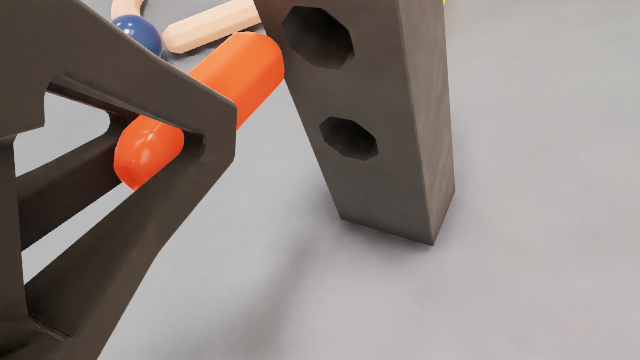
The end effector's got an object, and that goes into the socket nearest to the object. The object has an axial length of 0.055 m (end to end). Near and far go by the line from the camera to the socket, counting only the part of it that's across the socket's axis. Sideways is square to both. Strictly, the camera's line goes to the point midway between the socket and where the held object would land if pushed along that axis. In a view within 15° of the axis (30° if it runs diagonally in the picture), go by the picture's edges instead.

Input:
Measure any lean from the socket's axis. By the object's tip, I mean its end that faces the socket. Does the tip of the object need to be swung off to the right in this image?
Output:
No.
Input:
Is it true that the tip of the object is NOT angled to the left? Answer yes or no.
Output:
yes
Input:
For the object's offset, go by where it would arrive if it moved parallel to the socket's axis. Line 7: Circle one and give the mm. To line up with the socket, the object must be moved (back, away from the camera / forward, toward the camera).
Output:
Forward, toward the camera, 9 mm
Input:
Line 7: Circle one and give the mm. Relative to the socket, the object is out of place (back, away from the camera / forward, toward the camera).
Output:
Back, away from the camera, 9 mm
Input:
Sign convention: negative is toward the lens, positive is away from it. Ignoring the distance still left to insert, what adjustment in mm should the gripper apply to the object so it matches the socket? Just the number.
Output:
-9
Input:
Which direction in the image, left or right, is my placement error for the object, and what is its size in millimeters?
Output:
Left, 10 mm
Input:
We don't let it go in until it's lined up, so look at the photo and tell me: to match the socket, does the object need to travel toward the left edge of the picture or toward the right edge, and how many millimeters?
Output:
Toward the right edge, 10 mm
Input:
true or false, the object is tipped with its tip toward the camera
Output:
false
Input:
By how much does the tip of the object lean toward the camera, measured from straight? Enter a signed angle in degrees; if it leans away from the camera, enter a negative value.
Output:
-9°
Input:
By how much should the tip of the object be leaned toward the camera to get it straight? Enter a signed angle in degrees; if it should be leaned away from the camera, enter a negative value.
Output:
9°
